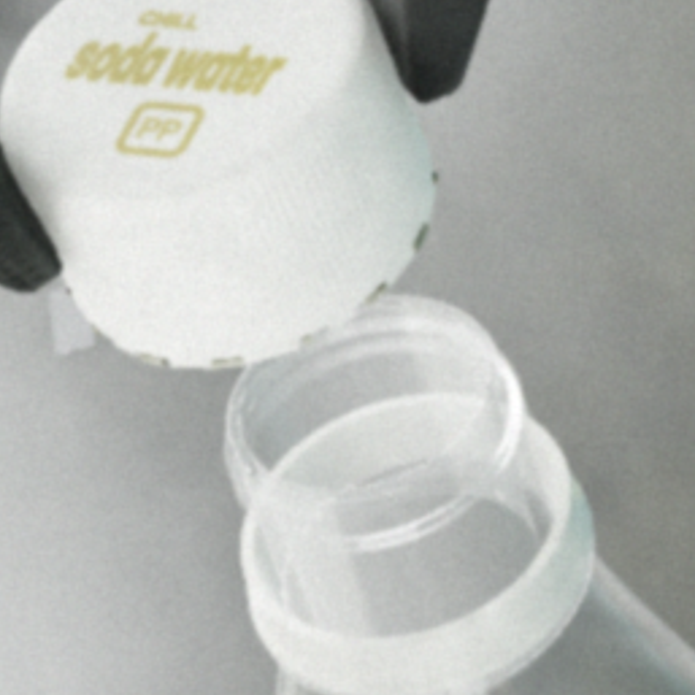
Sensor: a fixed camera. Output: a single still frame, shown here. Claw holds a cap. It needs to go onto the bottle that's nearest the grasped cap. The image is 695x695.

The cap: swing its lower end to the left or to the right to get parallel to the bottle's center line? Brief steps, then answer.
Lower end at (252, 222)
10 mm back along its center line: (213, 135)
If it were straight, that would be at (218, 128)
The difference has a component of 6.6 px to the left
At about 13.05 px/mm, that's 6.6 / 13.05 = 0.5 mm
Its top leans asin(0.5 / 10) = 3° that way, so its lower end points to the right
Answer: Left
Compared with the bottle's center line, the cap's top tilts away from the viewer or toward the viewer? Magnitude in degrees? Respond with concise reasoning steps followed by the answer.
If it were straight, the cap would be seen about 50° from end-on
It's seen about 47° from end-on
Its top leans 50 - 47 = 3° toward the viewer, so its lower end points away from the viewer
Answer: 3° toward
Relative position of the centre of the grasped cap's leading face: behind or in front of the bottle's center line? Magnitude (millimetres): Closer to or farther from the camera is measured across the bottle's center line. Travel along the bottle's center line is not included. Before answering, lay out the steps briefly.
Lower end at (252, 222), bottle at (362, 394)
Gap along the axis ≈ 27.3 mm
Pushed straight on, it lands at (336, 457)
Its miss has a component of 50.4 px toward the viewer
Scale that way ≈ 8.09 px/mm
Offset = 50.4 / 8.09 = 6.2 mm
Answer: 6.2 mm in front
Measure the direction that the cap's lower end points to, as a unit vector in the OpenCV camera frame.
[0.23, 0.68, 0.70]
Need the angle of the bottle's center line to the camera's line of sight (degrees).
47
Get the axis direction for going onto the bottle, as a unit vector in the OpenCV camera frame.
[0.20, 0.73, 0.65]
